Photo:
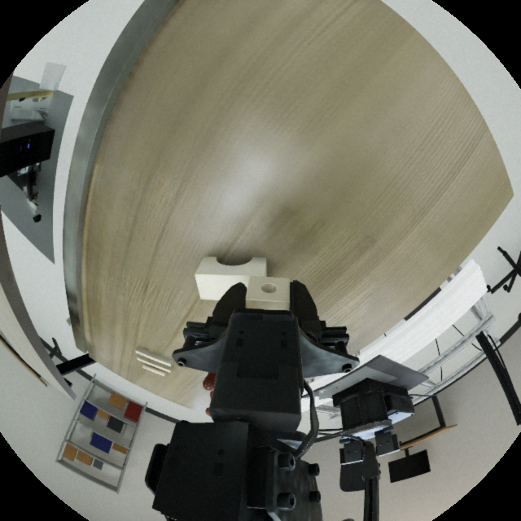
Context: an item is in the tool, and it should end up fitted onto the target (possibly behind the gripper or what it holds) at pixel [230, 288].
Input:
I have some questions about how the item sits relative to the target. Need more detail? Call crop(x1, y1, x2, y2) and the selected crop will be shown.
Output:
crop(150, 110, 420, 380)
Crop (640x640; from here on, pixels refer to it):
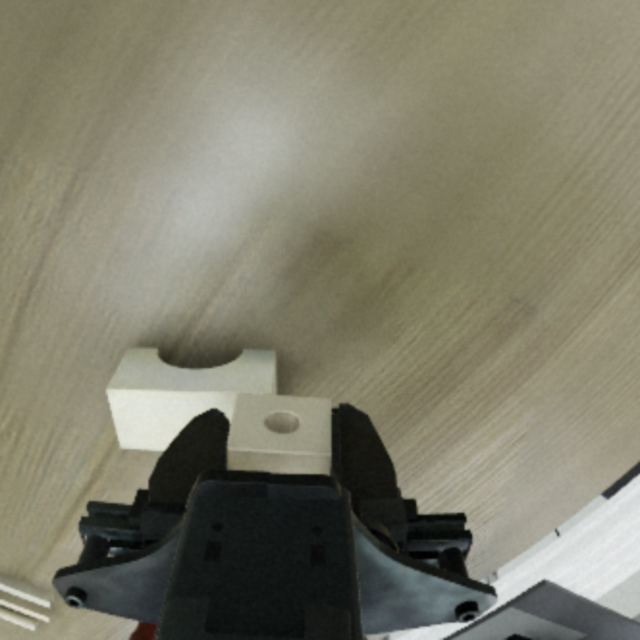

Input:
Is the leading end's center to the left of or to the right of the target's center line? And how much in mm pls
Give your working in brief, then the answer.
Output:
Leading end at (281, 429), target at (190, 423)
Gap along the axis ≈ 11.2 mm
Pushed straight on, it lands at (283, 408)
Its miss has a component of 88.7 px to the right
Scale that way ≈ 2.79 px/mm
Offset = 88.7 / 2.79 = 31.8 mm
So: 31.8 mm right

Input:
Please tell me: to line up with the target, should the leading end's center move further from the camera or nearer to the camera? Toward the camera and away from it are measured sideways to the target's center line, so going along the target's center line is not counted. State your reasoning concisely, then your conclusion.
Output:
Leading end at (281, 429), target at (190, 423)
Gap along the axis ≈ 11.2 mm
Pushed straight on, it lands at (283, 408)
Its miss has a component of 32.0 px nearer to the camera
Scale that way ≈ 2.15 px/mm
Offset = 32.0 / 2.15 = 14.9 mm
So: further

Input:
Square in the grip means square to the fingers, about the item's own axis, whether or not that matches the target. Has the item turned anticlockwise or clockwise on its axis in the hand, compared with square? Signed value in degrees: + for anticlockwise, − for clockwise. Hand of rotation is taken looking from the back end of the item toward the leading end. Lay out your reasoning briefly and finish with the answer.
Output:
Across its leading end, its midline runs from (236, 426) to (327, 432)
Square in the fingers, that would run from (236, 427) to (327, 430)
So it's rolled about 3° clockwise
So: -3

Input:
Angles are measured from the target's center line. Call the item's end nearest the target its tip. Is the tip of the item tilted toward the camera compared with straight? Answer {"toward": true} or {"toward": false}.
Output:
{"toward": false}

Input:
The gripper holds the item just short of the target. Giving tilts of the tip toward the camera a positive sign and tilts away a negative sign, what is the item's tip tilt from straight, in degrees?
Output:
-3°

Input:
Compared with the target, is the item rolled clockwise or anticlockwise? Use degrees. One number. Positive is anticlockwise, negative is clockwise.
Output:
-3

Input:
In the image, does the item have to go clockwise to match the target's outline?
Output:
No.
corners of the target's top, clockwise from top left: (105, 388), (272, 394), (273, 456), (120, 448)
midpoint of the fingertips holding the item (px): (280, 443)
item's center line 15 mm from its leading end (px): (279, 458)
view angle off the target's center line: 42 deg
